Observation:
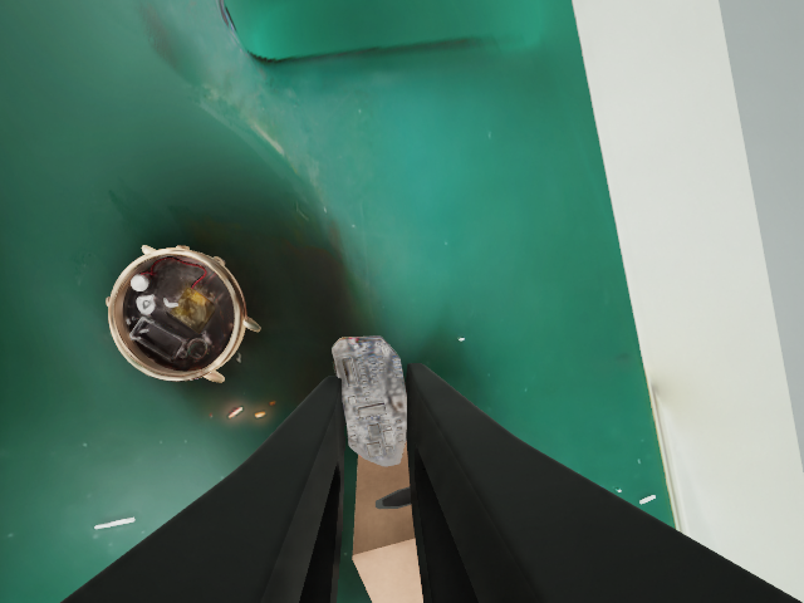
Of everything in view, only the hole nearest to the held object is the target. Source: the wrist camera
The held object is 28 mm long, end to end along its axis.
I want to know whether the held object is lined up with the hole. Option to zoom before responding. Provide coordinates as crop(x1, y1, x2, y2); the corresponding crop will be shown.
crop(220, 240, 520, 540)
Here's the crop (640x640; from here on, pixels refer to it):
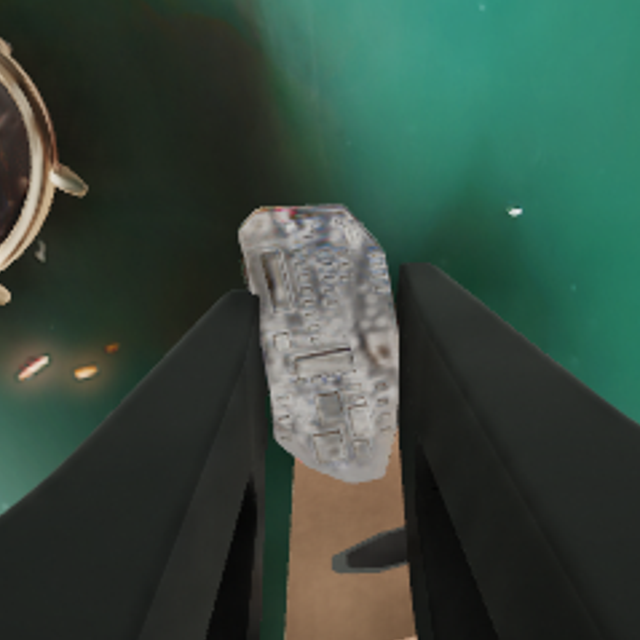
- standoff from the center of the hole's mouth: 12.7 mm

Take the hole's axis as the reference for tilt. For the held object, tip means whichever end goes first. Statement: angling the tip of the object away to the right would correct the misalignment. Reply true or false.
true

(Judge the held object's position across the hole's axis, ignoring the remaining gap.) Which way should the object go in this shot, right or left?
It should go right.

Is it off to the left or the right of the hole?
left
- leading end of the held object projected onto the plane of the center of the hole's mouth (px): (398, 579)

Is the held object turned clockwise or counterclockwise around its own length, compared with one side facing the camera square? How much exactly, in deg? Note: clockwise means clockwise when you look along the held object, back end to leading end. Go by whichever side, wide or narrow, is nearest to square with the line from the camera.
clockwise, 7°
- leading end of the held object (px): (360, 479)

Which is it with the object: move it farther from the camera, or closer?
Move it farther from the camera, 3.4 mm.

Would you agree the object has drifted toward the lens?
Yes
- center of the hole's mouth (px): (415, 542)
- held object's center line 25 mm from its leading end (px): (305, 239)
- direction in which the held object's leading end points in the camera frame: [0.17, 0.93, 0.33]
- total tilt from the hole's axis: 6°
